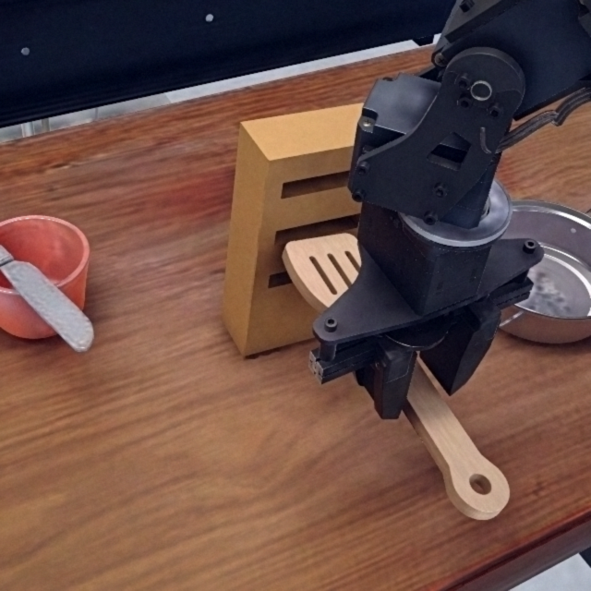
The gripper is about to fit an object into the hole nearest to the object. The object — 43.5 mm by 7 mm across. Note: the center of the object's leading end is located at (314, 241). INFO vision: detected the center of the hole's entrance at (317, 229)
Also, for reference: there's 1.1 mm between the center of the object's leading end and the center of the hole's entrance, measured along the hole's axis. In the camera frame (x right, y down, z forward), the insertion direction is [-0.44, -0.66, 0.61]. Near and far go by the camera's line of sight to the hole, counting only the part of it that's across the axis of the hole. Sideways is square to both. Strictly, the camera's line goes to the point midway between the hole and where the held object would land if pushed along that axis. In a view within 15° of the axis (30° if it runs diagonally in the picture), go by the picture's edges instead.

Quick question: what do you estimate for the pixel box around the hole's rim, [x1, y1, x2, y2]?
[273, 213, 360, 246]

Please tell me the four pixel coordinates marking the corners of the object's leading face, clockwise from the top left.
(284, 241), (348, 231), (343, 241), (280, 252)

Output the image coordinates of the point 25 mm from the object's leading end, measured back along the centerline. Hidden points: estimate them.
(339, 279)

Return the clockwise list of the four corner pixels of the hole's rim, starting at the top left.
(276, 231), (360, 213), (357, 227), (273, 246)

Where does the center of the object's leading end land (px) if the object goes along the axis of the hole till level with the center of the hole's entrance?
(313, 240)

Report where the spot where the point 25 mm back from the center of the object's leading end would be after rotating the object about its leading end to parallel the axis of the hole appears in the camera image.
(339, 275)

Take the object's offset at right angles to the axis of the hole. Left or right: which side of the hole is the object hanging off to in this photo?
left

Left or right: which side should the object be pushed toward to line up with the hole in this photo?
right

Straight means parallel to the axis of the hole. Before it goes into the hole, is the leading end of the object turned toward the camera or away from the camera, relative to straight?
toward

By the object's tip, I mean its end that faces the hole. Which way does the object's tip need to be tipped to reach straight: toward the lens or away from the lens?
Away from the lens, by 7°.

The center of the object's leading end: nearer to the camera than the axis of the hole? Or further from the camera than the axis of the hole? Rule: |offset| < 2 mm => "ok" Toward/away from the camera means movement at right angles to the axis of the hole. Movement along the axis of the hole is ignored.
further

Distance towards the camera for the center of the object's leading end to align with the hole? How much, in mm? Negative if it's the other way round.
4.7

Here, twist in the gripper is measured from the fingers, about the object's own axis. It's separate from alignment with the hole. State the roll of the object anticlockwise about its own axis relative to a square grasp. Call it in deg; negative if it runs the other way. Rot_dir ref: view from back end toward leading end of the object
-13

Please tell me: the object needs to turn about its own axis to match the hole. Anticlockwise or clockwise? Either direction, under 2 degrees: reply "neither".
anticlockwise

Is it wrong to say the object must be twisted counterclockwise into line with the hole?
No

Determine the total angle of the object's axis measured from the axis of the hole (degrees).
7
